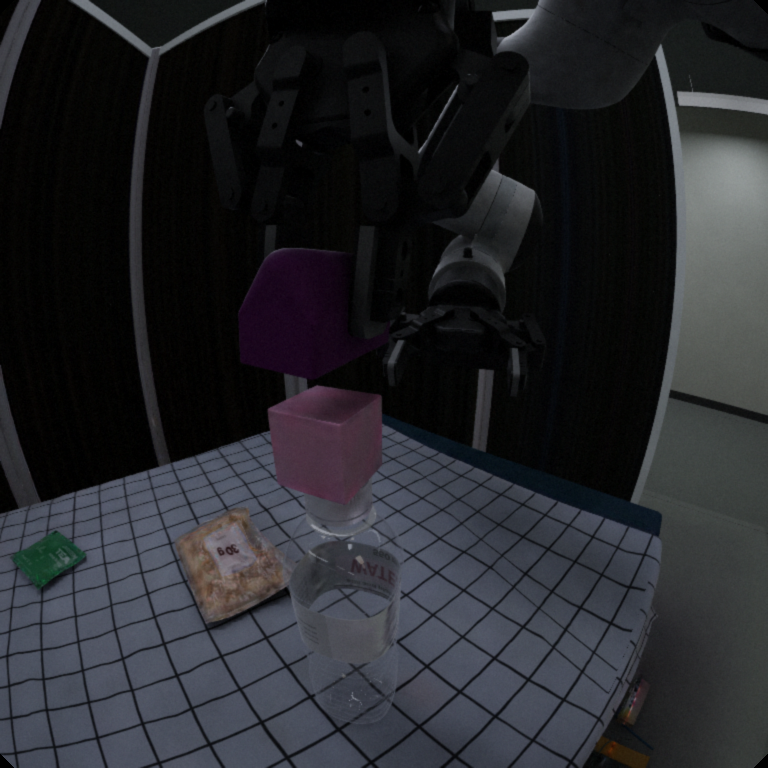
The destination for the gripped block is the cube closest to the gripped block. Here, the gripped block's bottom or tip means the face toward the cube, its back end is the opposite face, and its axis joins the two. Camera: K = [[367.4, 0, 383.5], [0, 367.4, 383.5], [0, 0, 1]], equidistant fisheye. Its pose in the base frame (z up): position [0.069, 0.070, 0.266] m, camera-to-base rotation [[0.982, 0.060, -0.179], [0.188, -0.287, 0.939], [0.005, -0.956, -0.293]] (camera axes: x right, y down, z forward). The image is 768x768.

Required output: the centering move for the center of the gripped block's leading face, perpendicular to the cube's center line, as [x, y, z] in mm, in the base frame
[0.7, 0.1, 0.0]
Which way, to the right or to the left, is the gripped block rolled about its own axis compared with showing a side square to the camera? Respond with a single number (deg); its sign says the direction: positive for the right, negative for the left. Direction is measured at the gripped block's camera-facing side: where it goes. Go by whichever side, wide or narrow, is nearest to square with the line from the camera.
-30.4
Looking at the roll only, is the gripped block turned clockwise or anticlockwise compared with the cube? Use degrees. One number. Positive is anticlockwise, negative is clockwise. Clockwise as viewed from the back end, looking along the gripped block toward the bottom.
1.7
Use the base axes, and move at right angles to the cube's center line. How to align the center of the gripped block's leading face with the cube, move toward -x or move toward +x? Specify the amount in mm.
0.7 mm +x
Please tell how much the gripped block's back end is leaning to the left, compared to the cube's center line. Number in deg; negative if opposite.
-4.3
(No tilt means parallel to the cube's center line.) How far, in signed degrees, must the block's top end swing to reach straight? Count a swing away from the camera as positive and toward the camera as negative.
+3.8°
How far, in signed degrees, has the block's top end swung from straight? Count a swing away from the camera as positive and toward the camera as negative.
-3.8°
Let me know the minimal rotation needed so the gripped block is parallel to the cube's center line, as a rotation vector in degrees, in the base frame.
[-2, -5, 0]
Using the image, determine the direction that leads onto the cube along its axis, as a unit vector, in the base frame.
[0.00, 0.00, -1.00]
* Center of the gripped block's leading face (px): (322, 350)
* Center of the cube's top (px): (326, 401)
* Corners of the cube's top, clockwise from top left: (265, 408), (315, 384), (383, 393), (341, 424)
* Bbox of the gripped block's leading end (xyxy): [237, 331, 389, 381]
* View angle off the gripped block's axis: 74.6°
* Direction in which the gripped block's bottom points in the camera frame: [-0.09, 0.94, 0.34]
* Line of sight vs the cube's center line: 70.5°
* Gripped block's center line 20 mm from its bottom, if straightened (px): (321, 298)
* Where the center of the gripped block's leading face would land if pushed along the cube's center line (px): (324, 401)
